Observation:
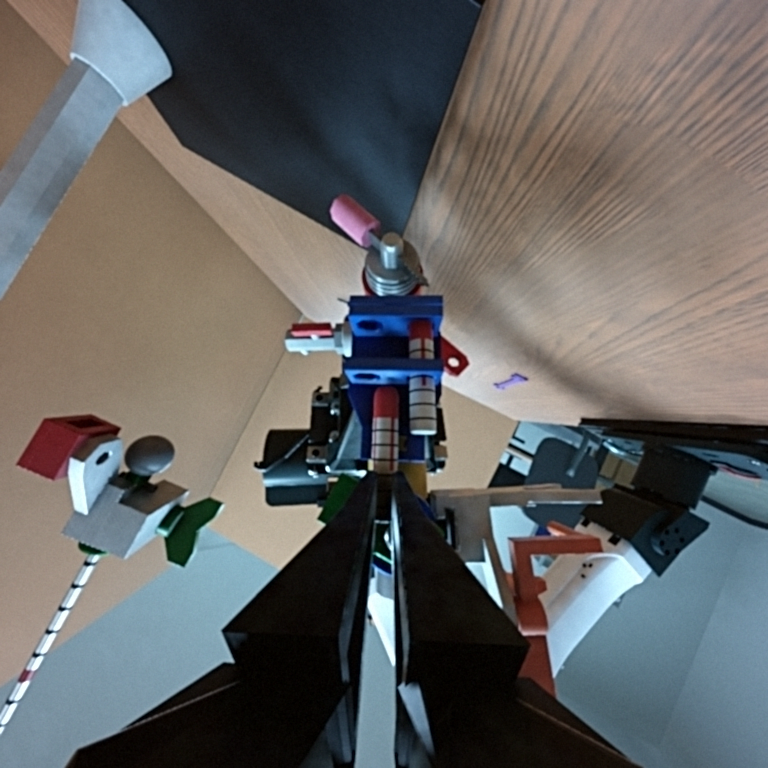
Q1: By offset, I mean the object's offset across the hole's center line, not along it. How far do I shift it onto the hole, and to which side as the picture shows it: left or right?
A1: 7.4 mm to the left

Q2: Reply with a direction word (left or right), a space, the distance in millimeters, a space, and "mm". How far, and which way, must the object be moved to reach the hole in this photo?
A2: left 7.4 mm
